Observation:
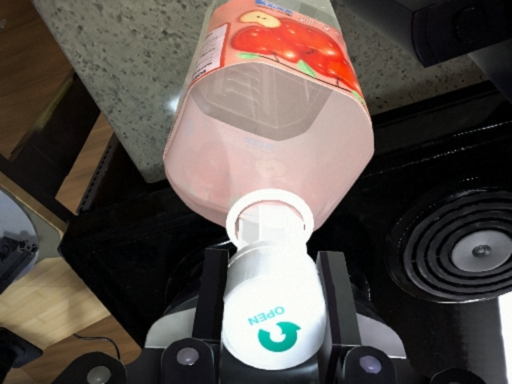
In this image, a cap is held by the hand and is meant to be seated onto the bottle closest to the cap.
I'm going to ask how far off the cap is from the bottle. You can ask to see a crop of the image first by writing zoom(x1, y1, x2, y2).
zoom(130, 184, 330, 384)
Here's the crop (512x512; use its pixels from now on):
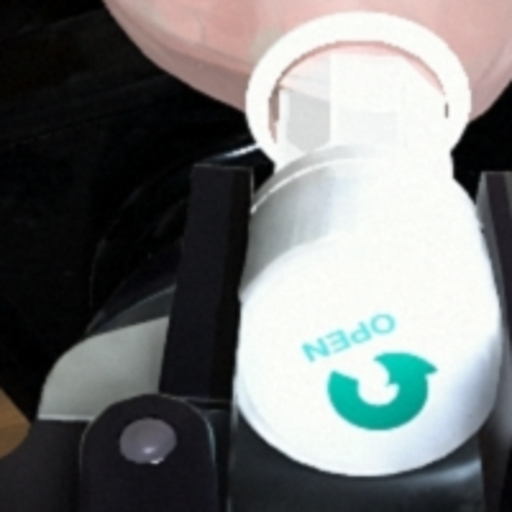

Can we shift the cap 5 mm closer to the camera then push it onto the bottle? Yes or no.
No. That move goes the wrong way. Swing the cap's back end 18 deg farther from the camera, pivoting on its leading end. Shift the cap 5 mm farther from the camera. Then slide it straight on.

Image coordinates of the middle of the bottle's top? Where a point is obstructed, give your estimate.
(361, 206)

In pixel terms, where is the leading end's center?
(361, 258)

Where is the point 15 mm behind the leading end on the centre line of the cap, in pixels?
(367, 328)

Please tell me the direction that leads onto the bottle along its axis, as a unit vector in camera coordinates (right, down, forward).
[0.01, -0.61, 0.79]

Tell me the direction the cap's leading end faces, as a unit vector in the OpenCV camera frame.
[-0.01, -0.33, 0.94]

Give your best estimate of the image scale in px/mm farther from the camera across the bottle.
5.3

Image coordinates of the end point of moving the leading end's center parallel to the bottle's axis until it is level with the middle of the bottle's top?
(360, 177)
